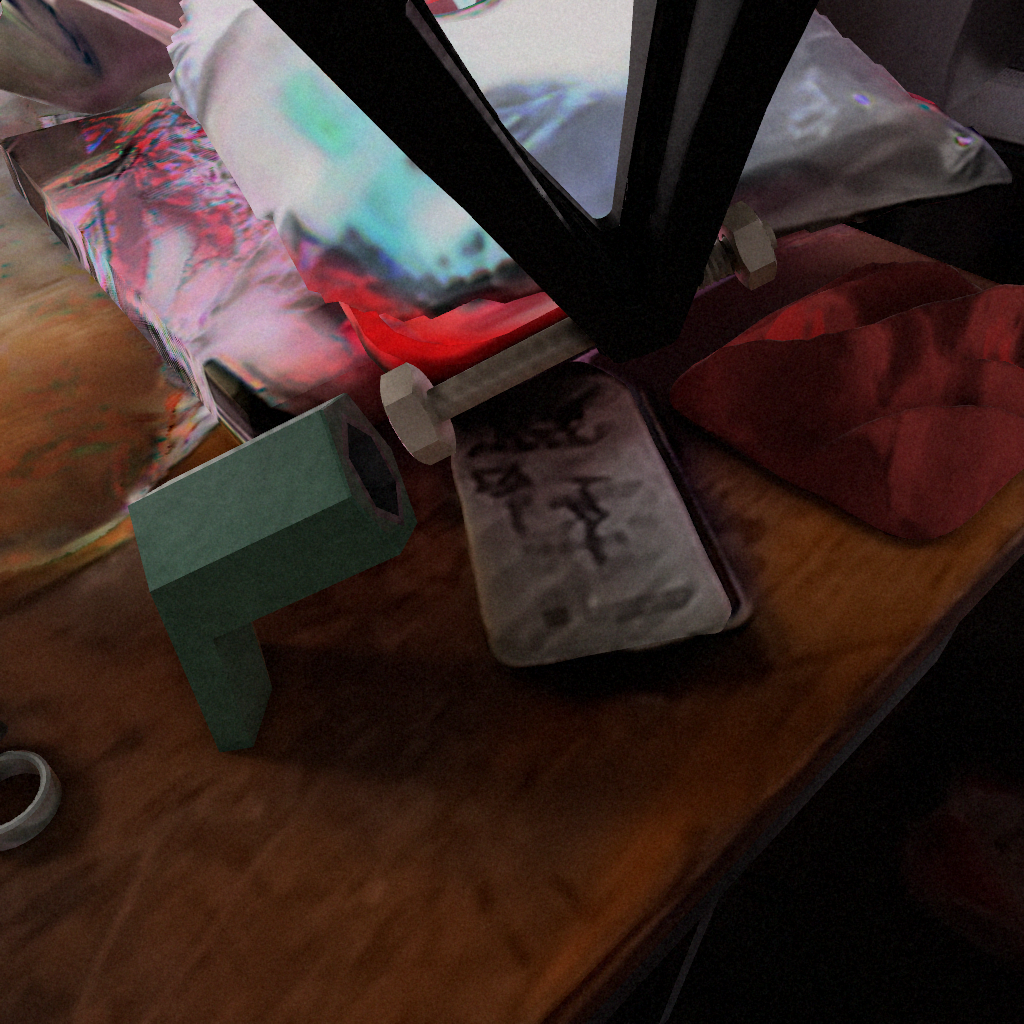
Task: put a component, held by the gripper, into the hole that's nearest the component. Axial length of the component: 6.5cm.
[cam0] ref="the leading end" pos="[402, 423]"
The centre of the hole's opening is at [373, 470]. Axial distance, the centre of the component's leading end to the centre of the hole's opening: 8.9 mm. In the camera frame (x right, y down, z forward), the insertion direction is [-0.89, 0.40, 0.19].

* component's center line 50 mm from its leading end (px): [677, 281]
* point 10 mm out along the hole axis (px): [424, 446]
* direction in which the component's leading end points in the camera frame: [-0.89, 0.43, 0.18]
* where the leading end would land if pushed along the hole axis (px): [356, 445]
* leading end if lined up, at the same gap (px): [418, 448]
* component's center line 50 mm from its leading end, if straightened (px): [680, 287]

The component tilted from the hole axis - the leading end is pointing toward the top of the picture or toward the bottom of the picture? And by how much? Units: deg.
down, 1°

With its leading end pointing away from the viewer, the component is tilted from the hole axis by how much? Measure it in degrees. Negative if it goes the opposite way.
-1

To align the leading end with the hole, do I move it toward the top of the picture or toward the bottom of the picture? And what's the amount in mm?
down, 5.0 mm

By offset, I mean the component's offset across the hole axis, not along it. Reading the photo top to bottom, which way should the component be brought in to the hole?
Toward the bottom

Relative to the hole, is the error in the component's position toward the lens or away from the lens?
Toward the lens

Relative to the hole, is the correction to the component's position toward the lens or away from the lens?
Away from the lens
